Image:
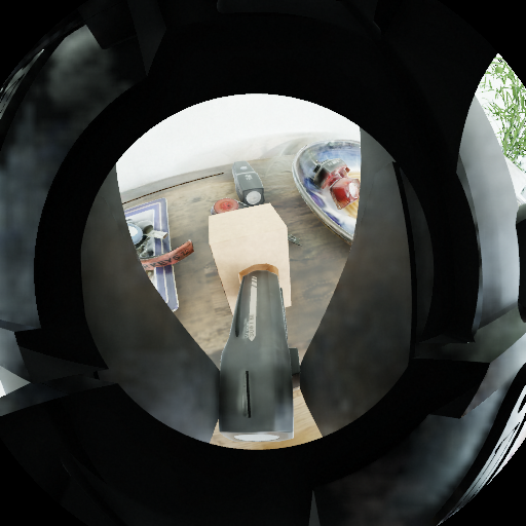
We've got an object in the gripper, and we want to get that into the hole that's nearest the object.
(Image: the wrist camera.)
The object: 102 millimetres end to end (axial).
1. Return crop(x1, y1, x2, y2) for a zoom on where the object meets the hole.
crop(190, 220, 420, 450)
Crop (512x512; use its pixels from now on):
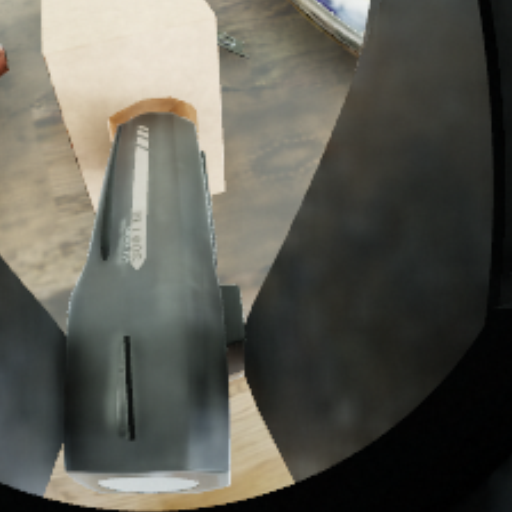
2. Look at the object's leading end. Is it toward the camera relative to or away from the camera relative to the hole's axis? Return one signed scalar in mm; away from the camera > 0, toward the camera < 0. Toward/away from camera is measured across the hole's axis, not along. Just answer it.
-0.8
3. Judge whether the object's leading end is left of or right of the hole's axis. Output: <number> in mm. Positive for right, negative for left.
0.5
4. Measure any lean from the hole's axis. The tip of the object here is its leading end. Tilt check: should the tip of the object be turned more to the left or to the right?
left
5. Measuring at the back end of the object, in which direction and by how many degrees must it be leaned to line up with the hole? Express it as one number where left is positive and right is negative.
-12°
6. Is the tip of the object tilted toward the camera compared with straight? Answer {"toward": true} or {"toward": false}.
{"toward": false}
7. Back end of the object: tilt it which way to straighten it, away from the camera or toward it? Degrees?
Away from the camera, 5°
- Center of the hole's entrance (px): (152, 135)
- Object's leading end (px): (156, 143)
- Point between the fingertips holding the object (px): (153, 359)
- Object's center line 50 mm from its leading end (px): (156, 274)
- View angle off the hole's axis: 42 degrees
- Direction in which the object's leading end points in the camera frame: [-0.01, -0.57, 0.82]
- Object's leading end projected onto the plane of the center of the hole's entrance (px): (153, 133)
